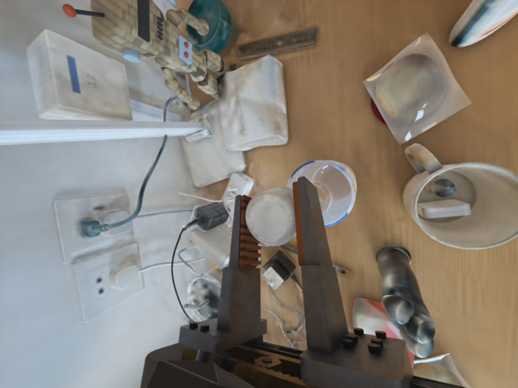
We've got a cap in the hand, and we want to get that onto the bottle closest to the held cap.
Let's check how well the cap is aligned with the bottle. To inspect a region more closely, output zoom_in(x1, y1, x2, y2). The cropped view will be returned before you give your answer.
zoom_in(250, 160, 360, 270)
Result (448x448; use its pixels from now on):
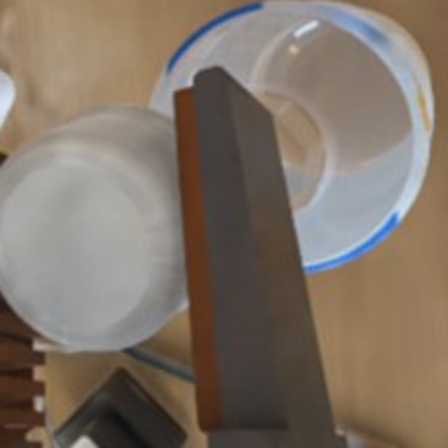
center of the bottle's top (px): [243, 168]
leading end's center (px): [127, 210]
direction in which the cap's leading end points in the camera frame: [0.49, -0.18, 0.85]
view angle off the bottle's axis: 15°
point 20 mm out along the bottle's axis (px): [218, 189]

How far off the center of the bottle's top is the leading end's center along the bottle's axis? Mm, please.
Hard to tell when looking along the axis: about 33 to 48 mm. A side view would settle it.
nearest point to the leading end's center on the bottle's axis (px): [190, 212]
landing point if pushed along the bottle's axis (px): [193, 168]

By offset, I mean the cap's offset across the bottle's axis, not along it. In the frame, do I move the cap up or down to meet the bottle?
up

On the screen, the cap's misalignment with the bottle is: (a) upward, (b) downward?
(b) downward

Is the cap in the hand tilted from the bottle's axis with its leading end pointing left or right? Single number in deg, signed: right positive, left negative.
+4

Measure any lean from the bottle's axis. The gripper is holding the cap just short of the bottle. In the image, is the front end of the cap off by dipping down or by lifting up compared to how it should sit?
up

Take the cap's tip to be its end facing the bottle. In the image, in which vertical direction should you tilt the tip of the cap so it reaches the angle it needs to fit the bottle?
Down
